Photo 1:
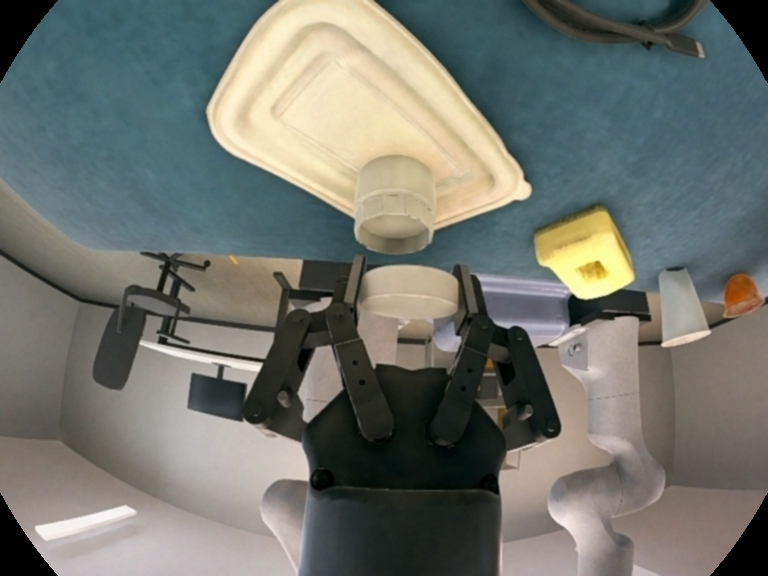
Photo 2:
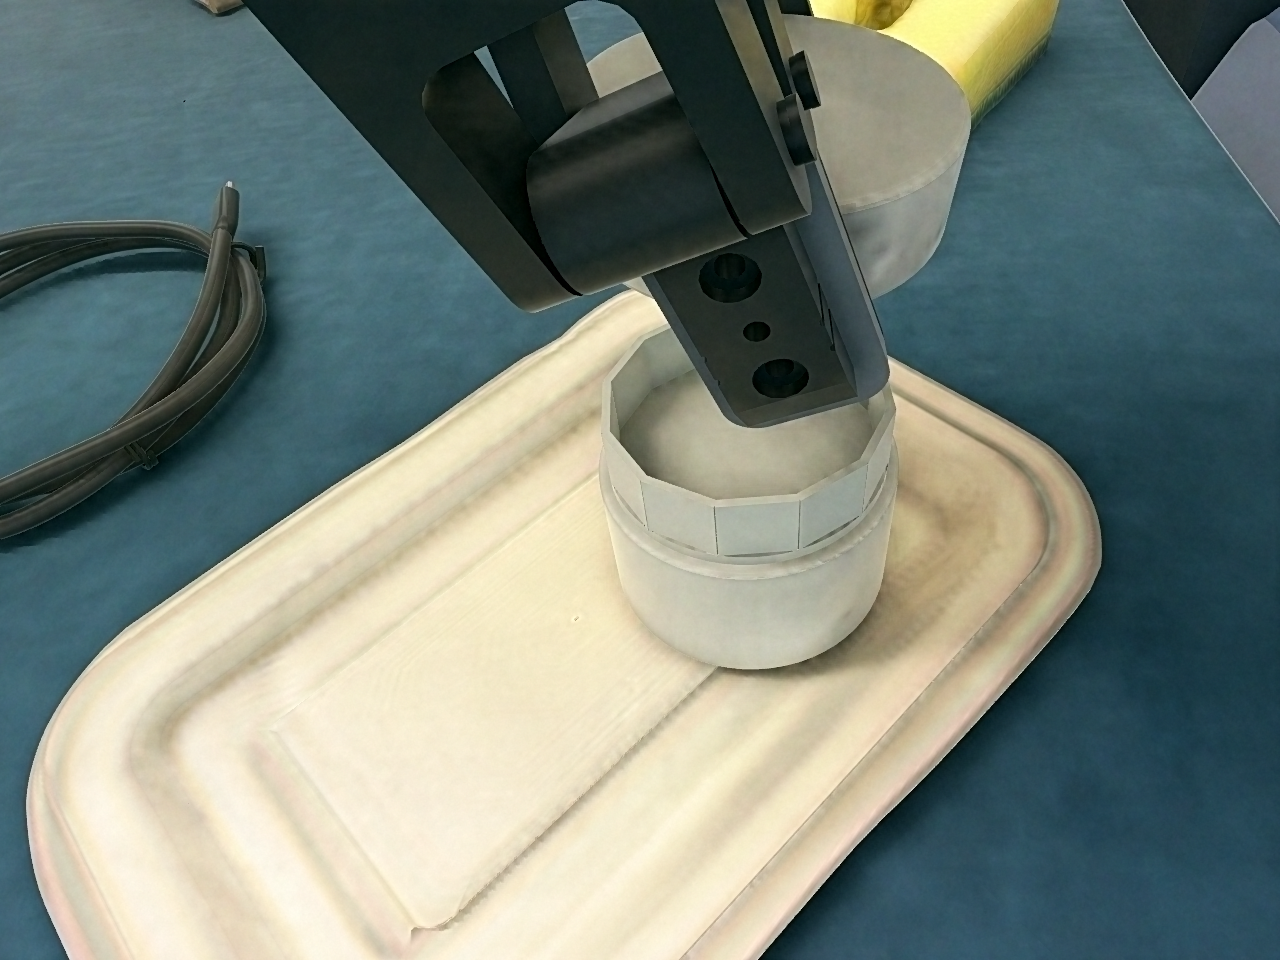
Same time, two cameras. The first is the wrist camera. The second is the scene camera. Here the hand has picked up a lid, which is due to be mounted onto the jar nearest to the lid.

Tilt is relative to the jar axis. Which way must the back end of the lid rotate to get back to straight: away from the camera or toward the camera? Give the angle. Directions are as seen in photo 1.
Toward the camera, 4.5°
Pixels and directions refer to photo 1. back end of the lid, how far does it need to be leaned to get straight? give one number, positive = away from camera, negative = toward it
-4.5°
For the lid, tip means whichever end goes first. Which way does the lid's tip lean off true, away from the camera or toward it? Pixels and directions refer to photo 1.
Toward
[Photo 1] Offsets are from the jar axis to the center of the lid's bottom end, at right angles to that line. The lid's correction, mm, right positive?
-10.7 mm
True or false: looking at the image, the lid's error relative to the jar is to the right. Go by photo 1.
True
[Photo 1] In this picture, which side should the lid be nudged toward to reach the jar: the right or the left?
It should be nudged toward the left.
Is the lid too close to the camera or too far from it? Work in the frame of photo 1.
Too far
